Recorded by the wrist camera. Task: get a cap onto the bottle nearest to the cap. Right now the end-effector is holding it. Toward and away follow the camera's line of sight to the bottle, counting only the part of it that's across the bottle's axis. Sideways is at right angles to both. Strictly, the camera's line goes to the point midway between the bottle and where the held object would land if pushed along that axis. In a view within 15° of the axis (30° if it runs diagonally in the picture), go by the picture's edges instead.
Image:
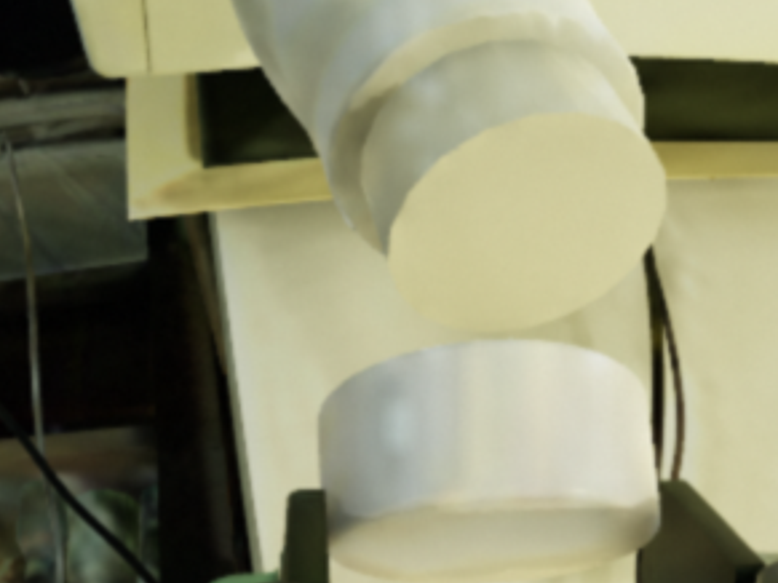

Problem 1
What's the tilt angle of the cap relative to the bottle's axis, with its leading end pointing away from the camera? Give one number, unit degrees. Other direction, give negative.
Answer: -9

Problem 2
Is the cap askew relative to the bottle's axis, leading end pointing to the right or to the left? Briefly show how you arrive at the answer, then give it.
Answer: Leading end at [482, 412]
20 mm back along its center line: [489, 514]
If it were straight, that would be at [512, 502]
The difference has a component of 26.7 px to the left
At about 5.59 px/mm, that's 26.7 / 5.59 = 4.8 mm
Its back end leans asin(4.8 / 20) = 14° that way, so its leading end points to the right
Answer: right

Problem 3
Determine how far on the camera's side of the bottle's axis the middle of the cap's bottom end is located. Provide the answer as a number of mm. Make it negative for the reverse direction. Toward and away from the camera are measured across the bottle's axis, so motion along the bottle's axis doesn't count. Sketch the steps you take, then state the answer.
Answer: Leading end at [482, 412], bottle at [533, 232]
Gap along the axis ≈ 22.0 mm
Pushed straight on, it lands at [451, 325]
Its miss has a component of 55.4 px further from the camera
Scale that way ≈ 3.36 px/mm
Offset = 55.4 / 3.36 = 16.5 mm
Answer: -16.5
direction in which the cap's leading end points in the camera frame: [-0.01, -0.92, 0.39]
